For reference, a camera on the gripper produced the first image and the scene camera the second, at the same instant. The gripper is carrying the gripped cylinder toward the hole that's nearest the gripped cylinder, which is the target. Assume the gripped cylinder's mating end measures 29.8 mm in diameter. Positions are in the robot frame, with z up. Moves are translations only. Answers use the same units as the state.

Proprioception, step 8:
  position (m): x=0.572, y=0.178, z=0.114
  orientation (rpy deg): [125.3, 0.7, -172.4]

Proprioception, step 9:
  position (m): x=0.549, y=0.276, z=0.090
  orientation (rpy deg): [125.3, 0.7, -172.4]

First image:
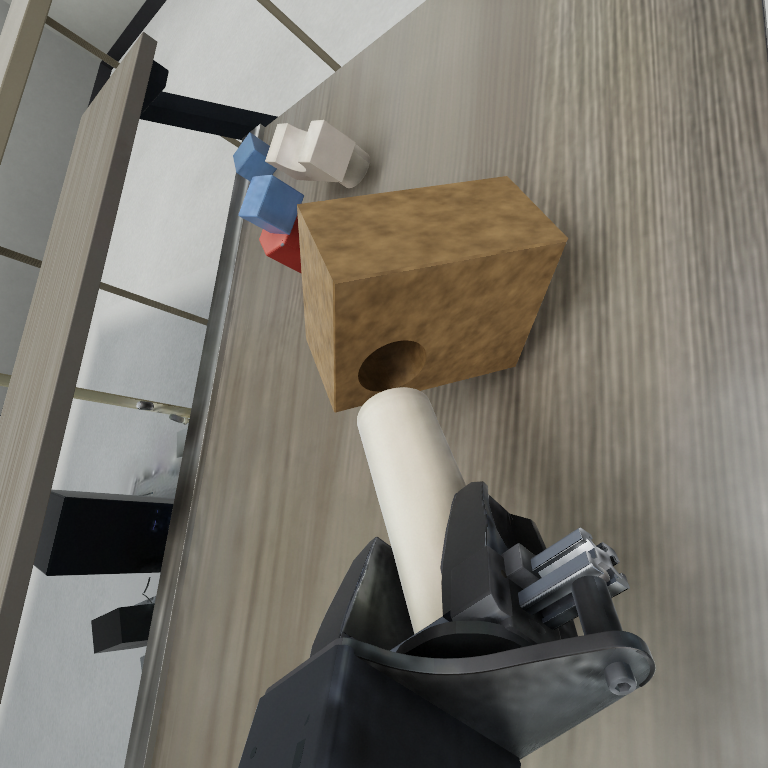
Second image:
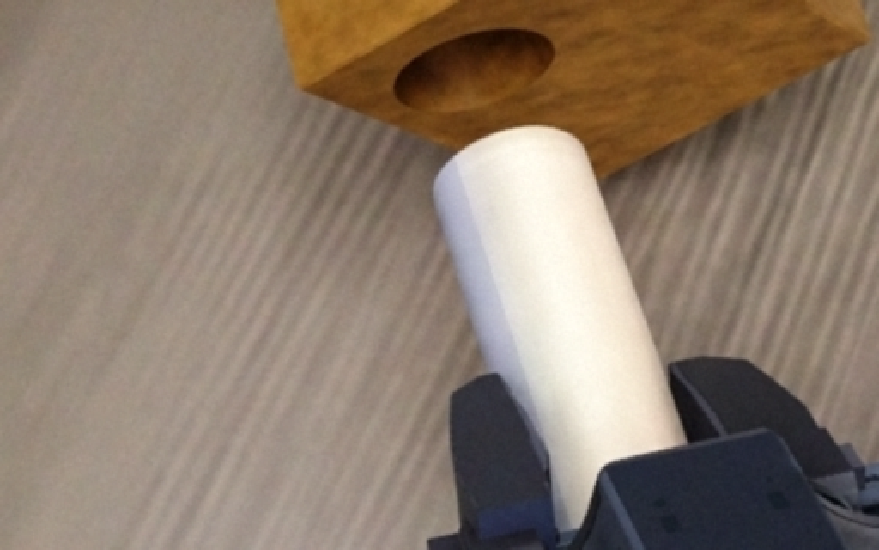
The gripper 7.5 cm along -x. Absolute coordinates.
x=0.474, y=0.276, z=0.090
